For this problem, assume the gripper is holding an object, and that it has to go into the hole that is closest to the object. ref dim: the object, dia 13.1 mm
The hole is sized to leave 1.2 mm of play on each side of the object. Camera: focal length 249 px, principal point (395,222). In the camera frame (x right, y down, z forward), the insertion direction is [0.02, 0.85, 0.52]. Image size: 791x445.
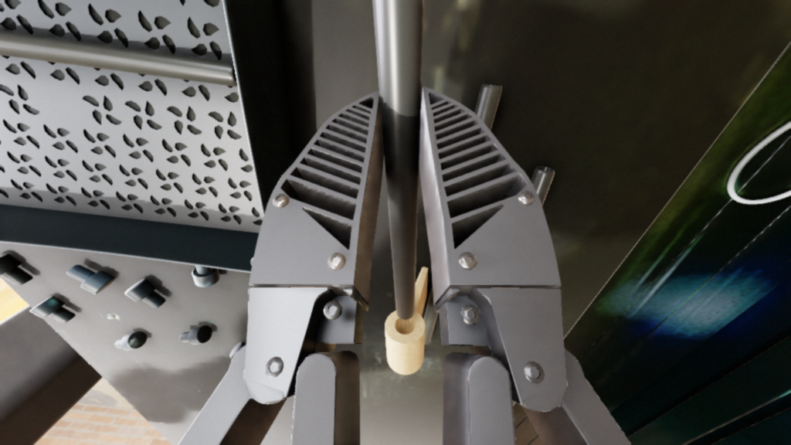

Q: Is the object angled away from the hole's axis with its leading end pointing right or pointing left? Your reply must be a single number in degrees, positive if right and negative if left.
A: 1

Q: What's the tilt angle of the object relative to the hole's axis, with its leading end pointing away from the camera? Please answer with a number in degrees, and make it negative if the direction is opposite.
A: 12

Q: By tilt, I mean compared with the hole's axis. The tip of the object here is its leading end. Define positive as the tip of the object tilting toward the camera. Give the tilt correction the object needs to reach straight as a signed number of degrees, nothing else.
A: 12

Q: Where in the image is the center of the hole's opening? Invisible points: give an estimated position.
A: (404,325)

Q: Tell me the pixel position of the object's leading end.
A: (405,312)

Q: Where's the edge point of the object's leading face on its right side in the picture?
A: (414,312)

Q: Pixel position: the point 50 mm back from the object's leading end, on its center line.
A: (404,272)

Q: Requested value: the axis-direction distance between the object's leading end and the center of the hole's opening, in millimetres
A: 14.6 mm

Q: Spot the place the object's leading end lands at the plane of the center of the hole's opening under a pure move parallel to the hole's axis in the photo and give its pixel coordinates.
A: (405,324)
